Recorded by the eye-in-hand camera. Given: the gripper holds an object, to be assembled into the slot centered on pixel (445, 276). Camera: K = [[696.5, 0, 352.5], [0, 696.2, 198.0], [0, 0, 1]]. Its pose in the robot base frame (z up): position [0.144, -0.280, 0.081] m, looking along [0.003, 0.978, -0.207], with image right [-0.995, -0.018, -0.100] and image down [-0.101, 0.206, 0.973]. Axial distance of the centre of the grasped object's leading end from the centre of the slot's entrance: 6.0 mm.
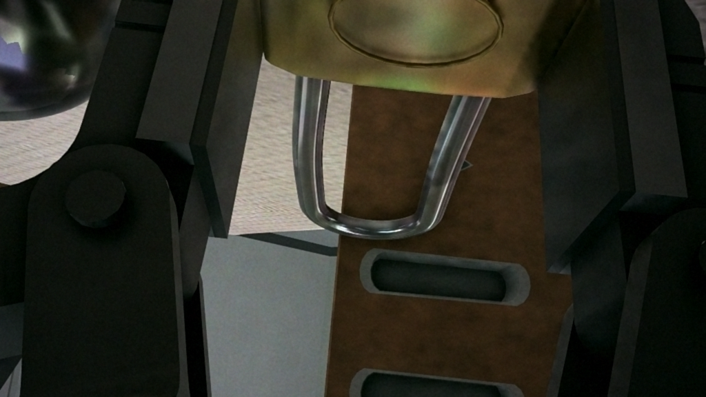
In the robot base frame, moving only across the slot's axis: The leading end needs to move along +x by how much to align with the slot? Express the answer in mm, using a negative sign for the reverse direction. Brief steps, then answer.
Move right ≈ 18.9 mm, along [-1.00, 0.00, -0.10]
Move toward the bottom of the picture ≈ 9.4 mm, along [-0.10, 0.00, 1.00]
x: 18.9 × -1.0 + 9.4 × -0.1 = -19.8 mm
So: -19.8
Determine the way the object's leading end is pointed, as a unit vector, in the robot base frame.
[0.02, 0.97, 0.23]
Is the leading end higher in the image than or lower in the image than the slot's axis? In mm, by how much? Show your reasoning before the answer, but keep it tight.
Leading end at (366, 234), slot at (445, 276)
Gap along the axis ≈ 6.0 mm
Pushed straight in, it lands at (365, 237)
Its miss has a component of 38.9 px toward the top of the picture
Scale that way ≈ 4.15 px/mm
Offset = 38.9 / 4.15 = 9.4 mm
So: 9.4 mm higher
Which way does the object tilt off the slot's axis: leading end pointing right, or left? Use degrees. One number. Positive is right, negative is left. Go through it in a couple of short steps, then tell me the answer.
Leading end at (366, 234)
50 mm back along its center line: (390, 122)
If it were straight, that would be at (378, 185)
The difference has a component of 13.9 px right
At about 6.05 px/mm, that's 13.9 / 6.05 = 2.3 mm
Its tail end leans asin(2.3 / 50) = 3° that way, so its leading end points left
So: -3
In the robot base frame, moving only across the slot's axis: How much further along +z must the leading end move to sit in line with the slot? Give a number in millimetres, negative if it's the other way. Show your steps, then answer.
Move right ≈ 18.9 mm, along [-1.00, 0.00, -0.10]
Move toward the bottom of the picture ≈ 9.4 mm, along [-0.10, 0.00, 1.00]
z: 18.9 × -0.1 + 9.4 × 1.0 = 7.5 mm
So: 7.5
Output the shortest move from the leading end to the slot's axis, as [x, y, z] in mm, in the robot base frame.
[-19.8, 0.0, 7.4]
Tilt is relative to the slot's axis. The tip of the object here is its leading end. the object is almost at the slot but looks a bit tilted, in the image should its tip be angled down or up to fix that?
its tip should be angled up.
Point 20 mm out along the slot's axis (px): (459, 267)
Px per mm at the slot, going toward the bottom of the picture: 4.2
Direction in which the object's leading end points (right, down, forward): [-0.06, 0.42, 0.90]
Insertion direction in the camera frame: [-0.02, 0.21, 0.98]
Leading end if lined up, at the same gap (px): (448, 274)
